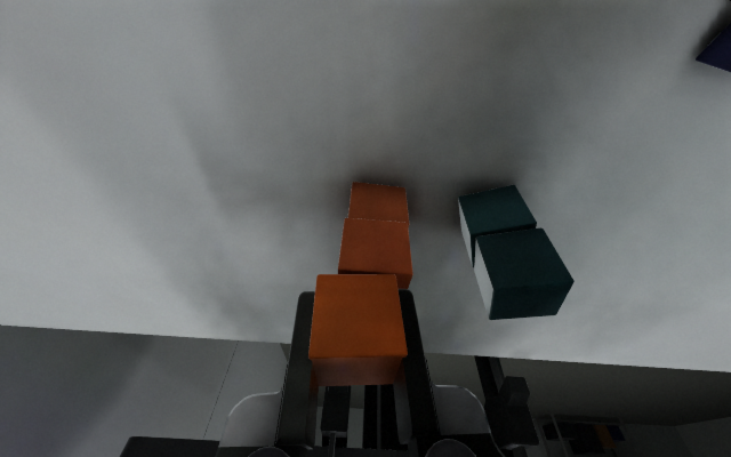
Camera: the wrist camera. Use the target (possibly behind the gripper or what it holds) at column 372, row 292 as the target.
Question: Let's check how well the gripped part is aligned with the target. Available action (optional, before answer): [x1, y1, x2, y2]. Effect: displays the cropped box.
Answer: [240, 230, 430, 420]
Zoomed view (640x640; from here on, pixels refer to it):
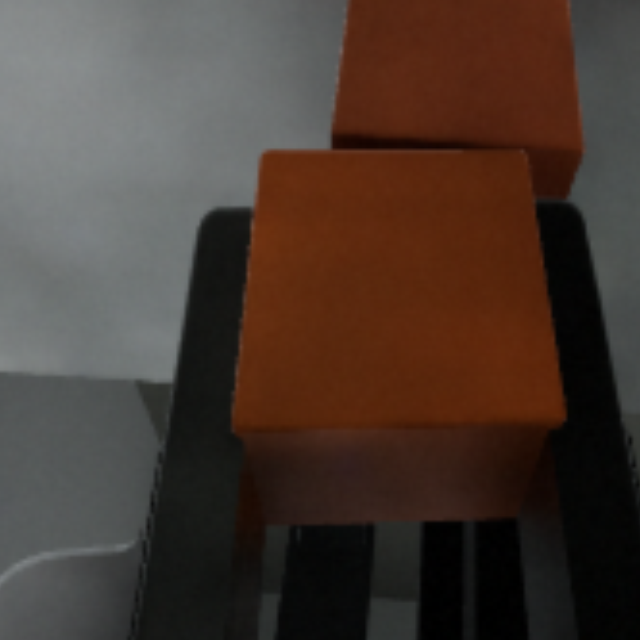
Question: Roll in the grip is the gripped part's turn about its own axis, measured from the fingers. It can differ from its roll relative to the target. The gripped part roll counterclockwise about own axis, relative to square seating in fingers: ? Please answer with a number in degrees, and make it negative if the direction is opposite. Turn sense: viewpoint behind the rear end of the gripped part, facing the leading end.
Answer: -1
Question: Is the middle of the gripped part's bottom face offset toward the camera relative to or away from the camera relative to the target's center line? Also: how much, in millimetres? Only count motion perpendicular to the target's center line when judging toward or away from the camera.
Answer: toward, 2.4 mm
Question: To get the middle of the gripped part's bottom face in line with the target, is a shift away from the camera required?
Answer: yes
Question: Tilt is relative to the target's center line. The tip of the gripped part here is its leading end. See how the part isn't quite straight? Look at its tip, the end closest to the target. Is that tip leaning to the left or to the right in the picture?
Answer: Left
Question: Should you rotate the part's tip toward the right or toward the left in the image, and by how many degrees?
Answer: Toward the right, 5°
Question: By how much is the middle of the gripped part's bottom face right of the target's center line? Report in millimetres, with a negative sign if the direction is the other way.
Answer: -6.0
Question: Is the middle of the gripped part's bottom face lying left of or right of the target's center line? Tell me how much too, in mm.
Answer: left, 6.0 mm
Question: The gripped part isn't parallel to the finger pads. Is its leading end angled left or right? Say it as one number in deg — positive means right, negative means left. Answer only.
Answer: 0
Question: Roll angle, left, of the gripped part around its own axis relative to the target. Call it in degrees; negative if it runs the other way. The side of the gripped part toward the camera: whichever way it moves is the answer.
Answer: 0
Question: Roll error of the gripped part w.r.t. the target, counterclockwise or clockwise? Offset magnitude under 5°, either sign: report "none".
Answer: none
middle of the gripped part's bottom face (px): (390, 217)
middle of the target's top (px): (446, 210)
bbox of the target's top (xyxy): [327, 133, 588, 273]
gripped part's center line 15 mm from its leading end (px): (393, 358)
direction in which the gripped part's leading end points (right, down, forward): [-0.05, -0.70, 0.71]
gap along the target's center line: 2.6 mm
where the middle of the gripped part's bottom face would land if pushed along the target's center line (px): (392, 195)
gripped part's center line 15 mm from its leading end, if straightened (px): (380, 359)
